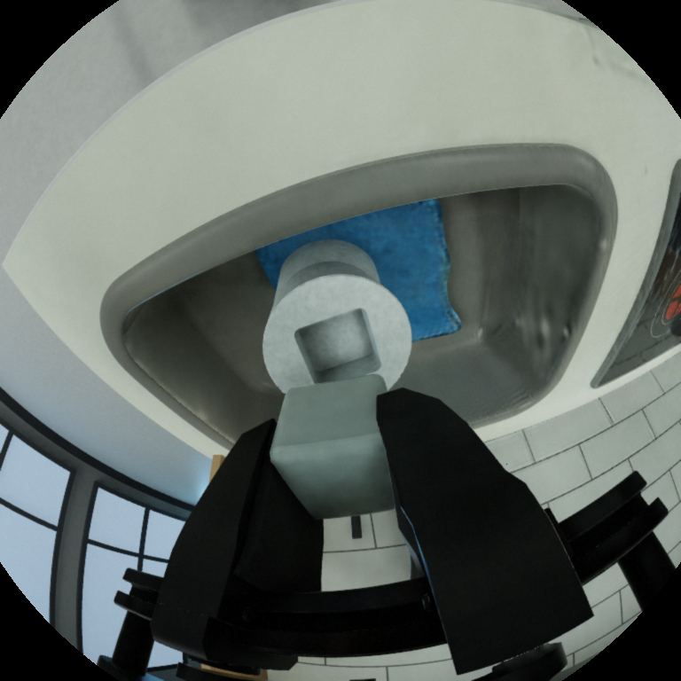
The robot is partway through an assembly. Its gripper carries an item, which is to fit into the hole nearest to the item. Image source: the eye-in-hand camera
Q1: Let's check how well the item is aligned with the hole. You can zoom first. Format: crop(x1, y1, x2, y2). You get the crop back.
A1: crop(230, 280, 510, 560)
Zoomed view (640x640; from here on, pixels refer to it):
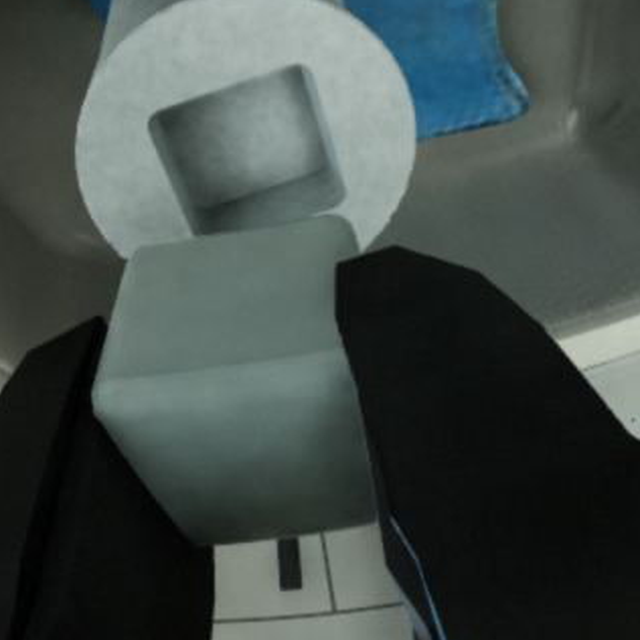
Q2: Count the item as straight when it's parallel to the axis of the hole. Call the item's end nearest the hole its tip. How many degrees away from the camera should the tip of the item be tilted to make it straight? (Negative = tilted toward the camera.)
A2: -2°
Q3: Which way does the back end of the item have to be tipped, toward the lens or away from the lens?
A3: Away from the lens
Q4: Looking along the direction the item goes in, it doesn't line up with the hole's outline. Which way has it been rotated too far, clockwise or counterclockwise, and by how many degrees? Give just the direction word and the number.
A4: clockwise 6
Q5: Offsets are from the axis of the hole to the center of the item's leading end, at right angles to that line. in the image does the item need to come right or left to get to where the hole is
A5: right
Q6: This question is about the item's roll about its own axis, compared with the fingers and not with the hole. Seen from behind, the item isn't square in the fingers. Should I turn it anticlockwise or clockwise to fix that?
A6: anticlockwise
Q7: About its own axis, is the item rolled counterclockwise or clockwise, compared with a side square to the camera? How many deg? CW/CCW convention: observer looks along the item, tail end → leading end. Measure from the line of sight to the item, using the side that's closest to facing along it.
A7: counterclockwise, 10 degrees
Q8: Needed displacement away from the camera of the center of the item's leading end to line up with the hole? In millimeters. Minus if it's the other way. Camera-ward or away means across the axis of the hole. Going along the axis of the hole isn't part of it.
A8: -1
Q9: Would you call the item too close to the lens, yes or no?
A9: No
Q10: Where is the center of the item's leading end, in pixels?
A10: [256, 310]
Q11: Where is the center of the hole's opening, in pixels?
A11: [251, 162]
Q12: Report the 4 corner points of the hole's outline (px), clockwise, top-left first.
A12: [141, 116], [308, 58], [349, 202], [200, 253]
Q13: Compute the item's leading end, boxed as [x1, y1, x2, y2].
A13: [126, 203, 369, 394]
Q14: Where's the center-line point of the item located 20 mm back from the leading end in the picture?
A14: [260, 442]
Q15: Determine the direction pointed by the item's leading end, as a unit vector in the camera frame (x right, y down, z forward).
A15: [-0.01, -0.39, 0.92]
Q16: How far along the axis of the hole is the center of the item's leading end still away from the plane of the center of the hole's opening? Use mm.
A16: 35 mm
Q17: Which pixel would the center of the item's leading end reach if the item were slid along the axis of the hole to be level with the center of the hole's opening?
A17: [228, 175]
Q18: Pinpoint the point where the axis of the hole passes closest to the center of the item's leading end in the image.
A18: [289, 293]
